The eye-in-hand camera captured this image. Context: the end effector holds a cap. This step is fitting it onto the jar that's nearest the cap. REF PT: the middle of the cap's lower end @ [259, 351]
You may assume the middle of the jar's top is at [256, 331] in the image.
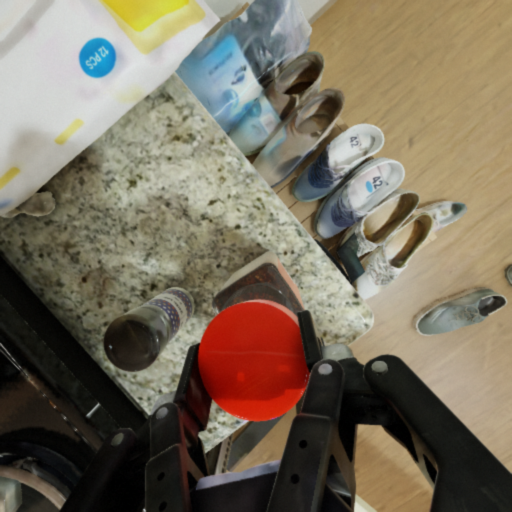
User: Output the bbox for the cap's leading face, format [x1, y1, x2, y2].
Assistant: [211, 299, 311, 404]
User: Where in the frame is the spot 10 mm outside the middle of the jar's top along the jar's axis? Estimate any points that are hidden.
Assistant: [255, 337]
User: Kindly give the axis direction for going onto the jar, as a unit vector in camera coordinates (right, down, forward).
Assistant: [0.06, -0.12, 0.99]
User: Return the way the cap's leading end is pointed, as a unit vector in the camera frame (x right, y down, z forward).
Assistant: [0.21, 0.11, 0.97]
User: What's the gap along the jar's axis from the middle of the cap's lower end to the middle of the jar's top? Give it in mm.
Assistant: 26.7 mm
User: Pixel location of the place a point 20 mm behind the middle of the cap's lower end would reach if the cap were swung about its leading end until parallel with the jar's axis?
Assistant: [257, 369]
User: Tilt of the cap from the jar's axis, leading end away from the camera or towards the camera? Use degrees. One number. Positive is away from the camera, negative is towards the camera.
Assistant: +12
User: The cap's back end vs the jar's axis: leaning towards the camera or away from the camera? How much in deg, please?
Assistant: towards, 12°
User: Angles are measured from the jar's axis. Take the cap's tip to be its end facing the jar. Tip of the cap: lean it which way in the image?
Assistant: Left
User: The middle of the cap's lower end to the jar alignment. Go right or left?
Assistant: left
